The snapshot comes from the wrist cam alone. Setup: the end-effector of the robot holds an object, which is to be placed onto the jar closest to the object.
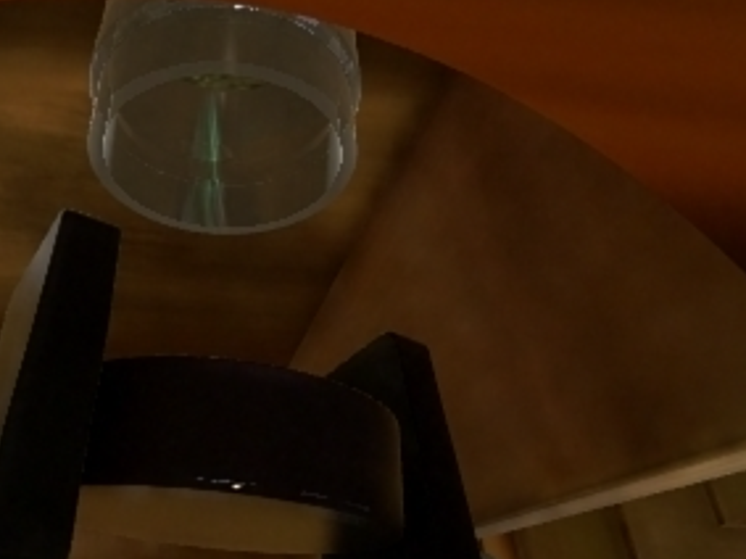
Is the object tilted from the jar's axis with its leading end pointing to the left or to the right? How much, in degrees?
right, 3.5°
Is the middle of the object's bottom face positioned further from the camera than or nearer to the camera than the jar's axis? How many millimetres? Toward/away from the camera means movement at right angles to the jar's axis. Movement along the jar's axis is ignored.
further, 10.8 mm
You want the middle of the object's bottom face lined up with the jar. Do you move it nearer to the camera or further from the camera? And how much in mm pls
nearer, 10.8 mm
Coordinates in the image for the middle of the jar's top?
(222, 164)
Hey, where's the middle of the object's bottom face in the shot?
(221, 421)
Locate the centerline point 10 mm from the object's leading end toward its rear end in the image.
(212, 507)
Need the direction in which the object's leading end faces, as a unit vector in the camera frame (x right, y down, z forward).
[0.08, -0.82, 0.57]
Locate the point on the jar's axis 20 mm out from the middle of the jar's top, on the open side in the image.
(215, 287)
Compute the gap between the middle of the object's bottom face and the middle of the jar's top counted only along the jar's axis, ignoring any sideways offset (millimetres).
33.5 mm
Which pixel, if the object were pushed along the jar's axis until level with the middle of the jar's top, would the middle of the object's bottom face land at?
(230, 207)
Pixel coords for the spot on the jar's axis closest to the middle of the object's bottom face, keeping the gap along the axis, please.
(210, 393)
